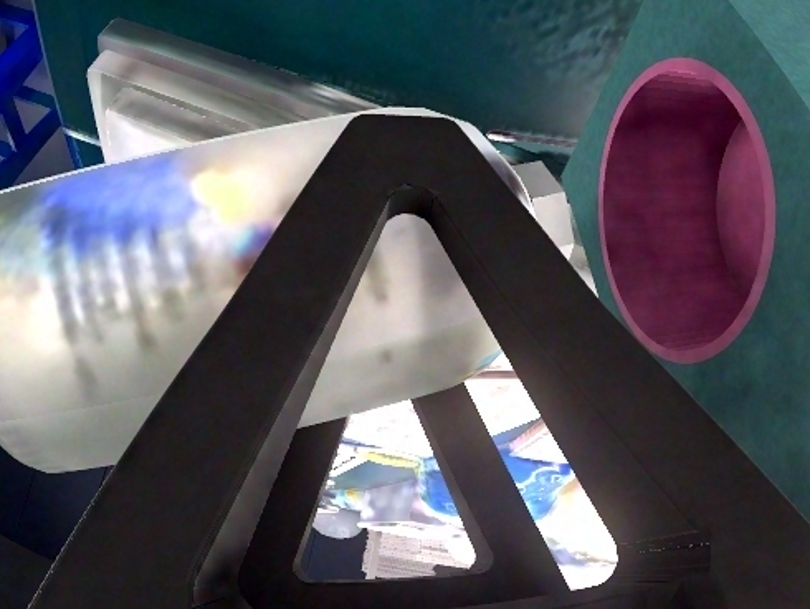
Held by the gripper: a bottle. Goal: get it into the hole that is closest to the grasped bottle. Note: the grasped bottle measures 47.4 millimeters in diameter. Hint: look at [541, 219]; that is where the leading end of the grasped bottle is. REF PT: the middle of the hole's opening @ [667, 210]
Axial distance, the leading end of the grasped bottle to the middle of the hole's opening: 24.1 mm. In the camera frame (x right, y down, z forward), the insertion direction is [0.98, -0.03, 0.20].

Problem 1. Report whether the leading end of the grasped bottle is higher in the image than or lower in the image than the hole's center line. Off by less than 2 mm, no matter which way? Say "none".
none
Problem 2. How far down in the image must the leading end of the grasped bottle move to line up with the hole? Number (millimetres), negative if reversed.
-1
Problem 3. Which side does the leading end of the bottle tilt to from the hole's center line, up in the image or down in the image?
Up
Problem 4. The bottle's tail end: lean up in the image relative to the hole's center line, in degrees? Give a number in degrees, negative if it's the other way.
-9.8
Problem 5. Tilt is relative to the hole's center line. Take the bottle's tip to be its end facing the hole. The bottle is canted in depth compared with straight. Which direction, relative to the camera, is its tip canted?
Away from the camera
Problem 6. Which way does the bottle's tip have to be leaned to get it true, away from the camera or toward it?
Toward
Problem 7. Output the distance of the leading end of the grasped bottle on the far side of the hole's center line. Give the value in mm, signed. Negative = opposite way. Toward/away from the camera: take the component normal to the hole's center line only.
5
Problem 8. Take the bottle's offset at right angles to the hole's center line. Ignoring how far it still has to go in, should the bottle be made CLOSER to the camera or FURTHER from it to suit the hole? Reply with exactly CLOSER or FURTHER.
CLOSER
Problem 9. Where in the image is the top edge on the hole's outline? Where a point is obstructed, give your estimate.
[659, 73]
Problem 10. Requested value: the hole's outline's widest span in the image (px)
282 px
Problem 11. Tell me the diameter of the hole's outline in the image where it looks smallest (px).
162 px
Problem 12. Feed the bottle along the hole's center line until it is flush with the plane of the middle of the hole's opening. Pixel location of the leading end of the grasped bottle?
[653, 216]
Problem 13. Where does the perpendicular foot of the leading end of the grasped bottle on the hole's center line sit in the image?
[552, 213]
